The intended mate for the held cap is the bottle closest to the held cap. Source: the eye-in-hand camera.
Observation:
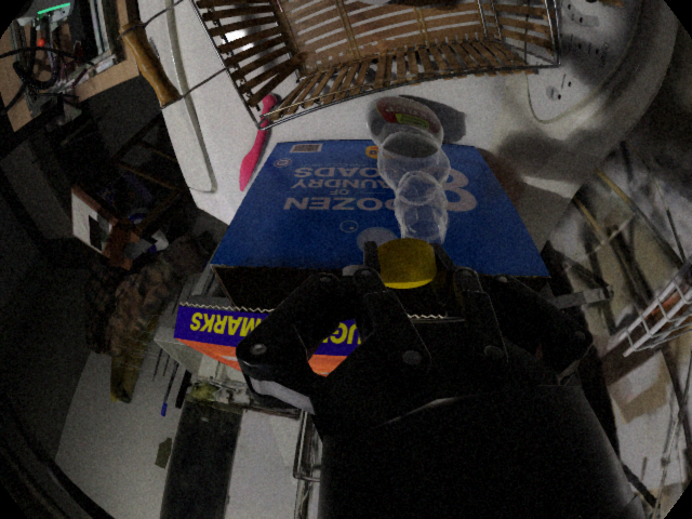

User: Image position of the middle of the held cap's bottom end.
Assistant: (404, 253)
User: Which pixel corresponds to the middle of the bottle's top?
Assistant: (424, 236)
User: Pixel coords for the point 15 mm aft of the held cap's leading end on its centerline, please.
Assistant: (406, 276)
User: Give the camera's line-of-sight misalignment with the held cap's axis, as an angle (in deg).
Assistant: 60 degrees
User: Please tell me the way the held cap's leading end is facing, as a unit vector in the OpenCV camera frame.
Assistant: [0.01, -0.87, 0.49]
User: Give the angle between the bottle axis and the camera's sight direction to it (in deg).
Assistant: 43 degrees
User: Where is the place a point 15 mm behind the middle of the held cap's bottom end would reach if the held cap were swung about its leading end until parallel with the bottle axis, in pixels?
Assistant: (405, 273)
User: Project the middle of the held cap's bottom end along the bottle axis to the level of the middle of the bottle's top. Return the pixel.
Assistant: (402, 231)
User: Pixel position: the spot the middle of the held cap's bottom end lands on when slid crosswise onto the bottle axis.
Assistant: (427, 258)
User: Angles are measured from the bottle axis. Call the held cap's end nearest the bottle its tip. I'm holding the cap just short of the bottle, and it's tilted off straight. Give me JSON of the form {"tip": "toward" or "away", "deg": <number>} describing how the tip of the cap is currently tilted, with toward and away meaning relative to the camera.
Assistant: {"tip": "toward", "deg": 14}
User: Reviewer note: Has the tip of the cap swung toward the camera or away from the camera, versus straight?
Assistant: The tip has swung 14° toward the camera.
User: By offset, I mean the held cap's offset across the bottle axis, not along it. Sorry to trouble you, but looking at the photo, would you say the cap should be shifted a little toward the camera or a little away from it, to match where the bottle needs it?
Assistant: away
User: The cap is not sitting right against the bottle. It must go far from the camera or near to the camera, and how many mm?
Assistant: Far from the camera, by 6.6 mm.
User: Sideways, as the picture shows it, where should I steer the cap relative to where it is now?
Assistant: Further right
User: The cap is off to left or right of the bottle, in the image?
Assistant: Left
